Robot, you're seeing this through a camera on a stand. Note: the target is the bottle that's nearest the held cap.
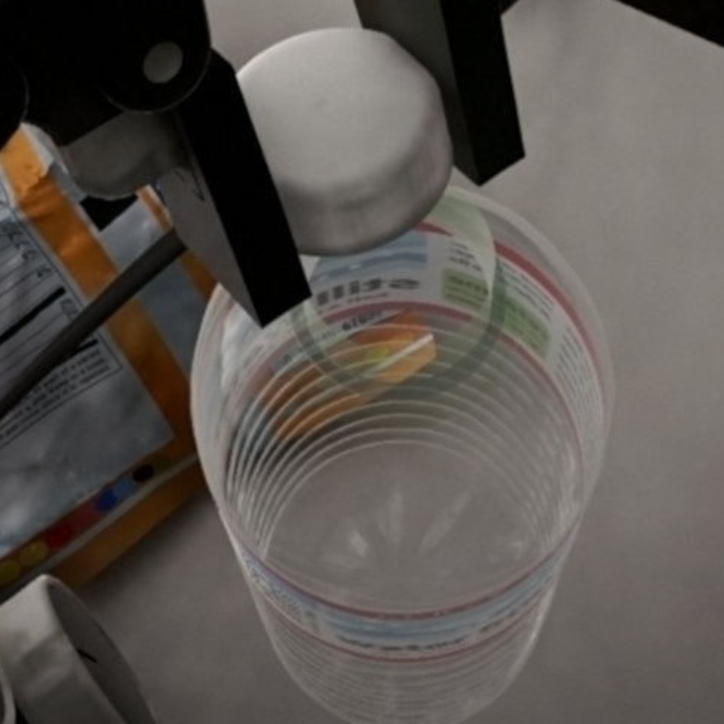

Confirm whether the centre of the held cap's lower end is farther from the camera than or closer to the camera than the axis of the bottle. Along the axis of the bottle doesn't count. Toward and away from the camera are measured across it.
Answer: farther

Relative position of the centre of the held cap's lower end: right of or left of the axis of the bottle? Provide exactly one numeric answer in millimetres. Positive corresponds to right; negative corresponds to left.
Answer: -5.8

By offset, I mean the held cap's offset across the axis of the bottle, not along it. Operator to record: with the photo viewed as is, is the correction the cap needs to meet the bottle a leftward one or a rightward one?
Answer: Rightward

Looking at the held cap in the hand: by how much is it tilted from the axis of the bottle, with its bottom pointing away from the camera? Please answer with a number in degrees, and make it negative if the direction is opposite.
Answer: -13

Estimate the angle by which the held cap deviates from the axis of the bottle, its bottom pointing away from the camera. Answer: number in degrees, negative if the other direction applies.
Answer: -13

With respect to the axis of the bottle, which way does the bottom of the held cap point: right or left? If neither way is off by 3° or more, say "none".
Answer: right

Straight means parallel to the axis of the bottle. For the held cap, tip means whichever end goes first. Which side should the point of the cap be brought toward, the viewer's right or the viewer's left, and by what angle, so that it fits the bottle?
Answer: The viewer's left, 7°

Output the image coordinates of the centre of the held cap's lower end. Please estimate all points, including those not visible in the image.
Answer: [341, 166]

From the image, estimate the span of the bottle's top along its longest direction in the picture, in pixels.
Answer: 219

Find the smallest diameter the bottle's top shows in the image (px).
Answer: 201

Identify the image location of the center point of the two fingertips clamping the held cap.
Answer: [356, 204]

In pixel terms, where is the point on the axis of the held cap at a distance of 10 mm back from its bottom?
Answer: [326, 111]

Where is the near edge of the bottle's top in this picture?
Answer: [405, 398]

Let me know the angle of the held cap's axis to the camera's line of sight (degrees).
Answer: 41

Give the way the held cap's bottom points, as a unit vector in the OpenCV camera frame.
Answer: [0.19, 0.64, 0.74]

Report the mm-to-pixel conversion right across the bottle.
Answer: 7.9

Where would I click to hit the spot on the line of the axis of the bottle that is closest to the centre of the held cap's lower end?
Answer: [395, 236]

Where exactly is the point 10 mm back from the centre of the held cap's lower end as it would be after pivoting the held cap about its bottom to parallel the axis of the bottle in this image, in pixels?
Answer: [337, 127]

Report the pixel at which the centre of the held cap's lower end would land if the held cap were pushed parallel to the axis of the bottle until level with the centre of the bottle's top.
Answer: [347, 225]

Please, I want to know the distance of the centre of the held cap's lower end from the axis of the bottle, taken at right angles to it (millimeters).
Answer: 11.4
